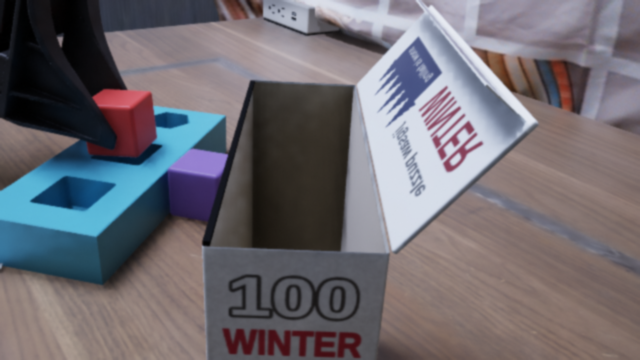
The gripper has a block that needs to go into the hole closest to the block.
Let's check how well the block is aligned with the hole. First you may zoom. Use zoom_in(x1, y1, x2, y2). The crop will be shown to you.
zoom_in(30, 70, 160, 200)
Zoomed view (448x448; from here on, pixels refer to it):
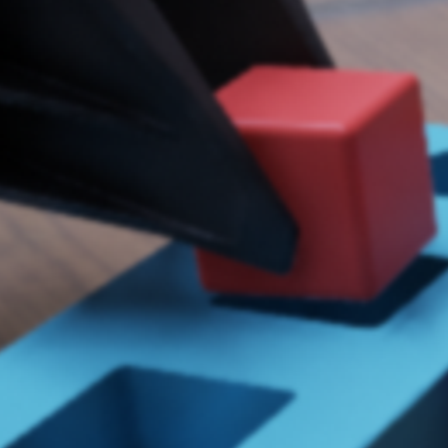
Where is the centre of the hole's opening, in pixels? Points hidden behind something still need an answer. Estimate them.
(336, 281)
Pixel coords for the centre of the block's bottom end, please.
(324, 265)
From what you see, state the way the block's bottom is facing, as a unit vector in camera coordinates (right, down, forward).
[0.00, 0.90, 0.43]
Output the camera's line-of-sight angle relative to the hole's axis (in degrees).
66
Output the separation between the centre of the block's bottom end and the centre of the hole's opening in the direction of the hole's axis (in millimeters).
3.8
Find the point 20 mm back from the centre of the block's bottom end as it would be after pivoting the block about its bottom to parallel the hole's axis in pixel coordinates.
(316, 184)
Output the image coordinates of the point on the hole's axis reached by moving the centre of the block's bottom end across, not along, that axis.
(334, 266)
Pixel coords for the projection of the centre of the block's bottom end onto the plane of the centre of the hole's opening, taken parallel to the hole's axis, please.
(325, 280)
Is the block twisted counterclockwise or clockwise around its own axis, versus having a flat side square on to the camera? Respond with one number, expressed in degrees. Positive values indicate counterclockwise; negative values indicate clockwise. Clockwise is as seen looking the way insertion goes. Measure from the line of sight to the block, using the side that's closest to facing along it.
-27
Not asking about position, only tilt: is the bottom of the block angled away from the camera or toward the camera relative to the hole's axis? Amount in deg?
2° toward
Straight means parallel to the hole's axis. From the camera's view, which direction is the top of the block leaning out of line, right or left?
Left
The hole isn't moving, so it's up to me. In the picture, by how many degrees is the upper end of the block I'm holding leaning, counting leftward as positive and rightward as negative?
2°
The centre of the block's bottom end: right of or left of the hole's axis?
left
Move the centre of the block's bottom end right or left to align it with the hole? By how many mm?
2.3 mm right
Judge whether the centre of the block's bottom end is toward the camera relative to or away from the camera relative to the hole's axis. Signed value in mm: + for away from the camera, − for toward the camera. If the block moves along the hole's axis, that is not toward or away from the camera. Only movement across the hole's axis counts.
0.9
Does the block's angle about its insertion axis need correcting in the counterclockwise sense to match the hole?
No.
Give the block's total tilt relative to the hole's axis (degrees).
3
